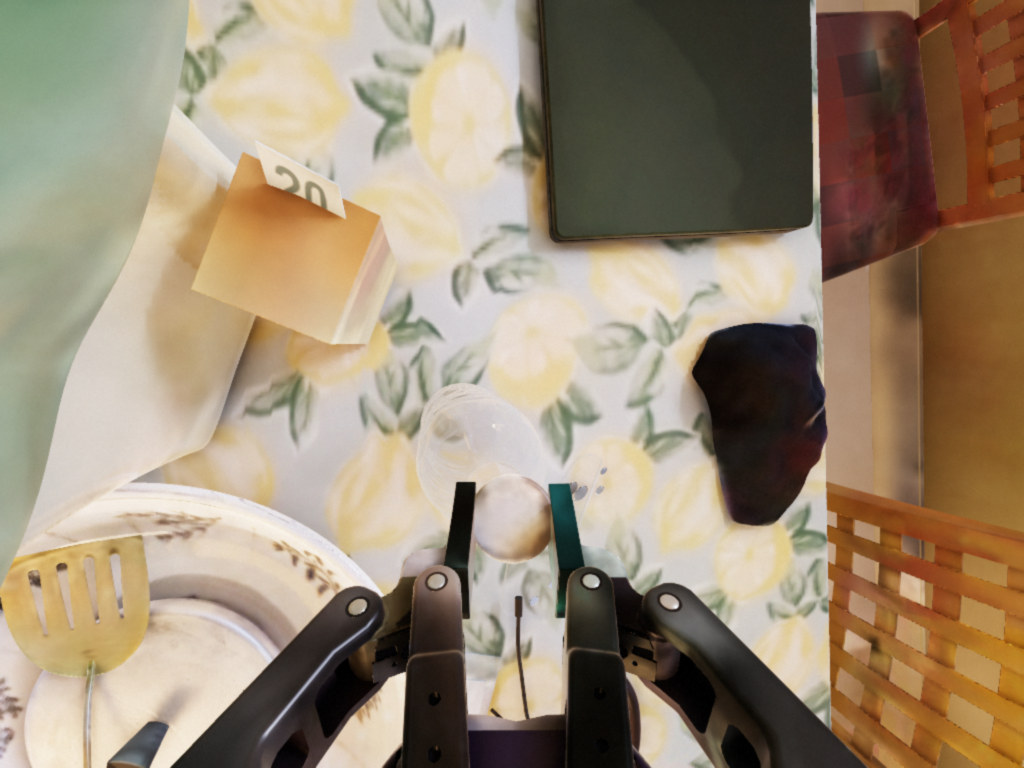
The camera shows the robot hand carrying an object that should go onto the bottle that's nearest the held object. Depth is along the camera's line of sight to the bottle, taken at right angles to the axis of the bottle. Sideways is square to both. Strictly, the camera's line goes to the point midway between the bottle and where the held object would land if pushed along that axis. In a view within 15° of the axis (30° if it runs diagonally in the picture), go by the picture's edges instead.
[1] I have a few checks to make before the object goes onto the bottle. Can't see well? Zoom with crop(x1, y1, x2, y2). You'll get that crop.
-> crop(430, 430, 590, 590)
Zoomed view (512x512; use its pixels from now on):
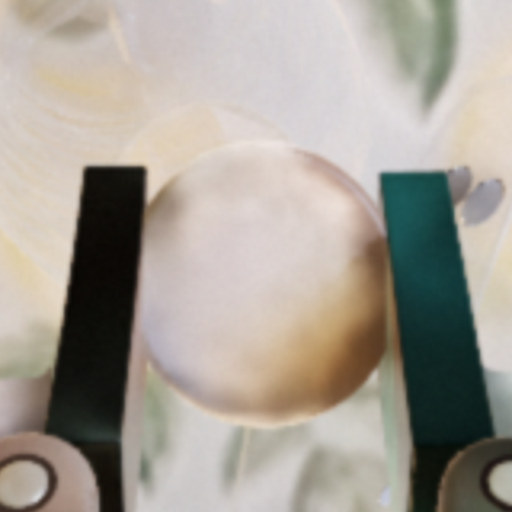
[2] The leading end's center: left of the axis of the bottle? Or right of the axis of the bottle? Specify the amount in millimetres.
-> 2.0 mm right
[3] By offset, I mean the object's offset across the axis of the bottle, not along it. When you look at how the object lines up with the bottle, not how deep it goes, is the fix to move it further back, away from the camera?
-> No
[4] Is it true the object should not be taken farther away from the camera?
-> Yes
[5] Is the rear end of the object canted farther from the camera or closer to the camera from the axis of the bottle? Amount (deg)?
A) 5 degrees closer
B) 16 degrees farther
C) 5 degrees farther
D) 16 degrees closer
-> D
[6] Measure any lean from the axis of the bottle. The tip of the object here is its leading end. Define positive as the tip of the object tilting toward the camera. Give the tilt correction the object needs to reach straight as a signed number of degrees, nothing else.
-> 16
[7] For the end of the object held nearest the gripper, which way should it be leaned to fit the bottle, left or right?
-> right
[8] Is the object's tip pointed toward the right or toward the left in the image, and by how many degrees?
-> Toward the right, 3°
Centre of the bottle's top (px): (222, 228)
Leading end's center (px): (262, 269)
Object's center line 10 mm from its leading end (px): (263, 281)
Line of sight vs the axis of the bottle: 20 degrees
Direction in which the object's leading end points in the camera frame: [-0.01, 0.15, 0.99]
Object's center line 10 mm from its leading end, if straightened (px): (279, 303)
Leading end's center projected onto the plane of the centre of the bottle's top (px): (253, 251)
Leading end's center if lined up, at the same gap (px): (230, 245)
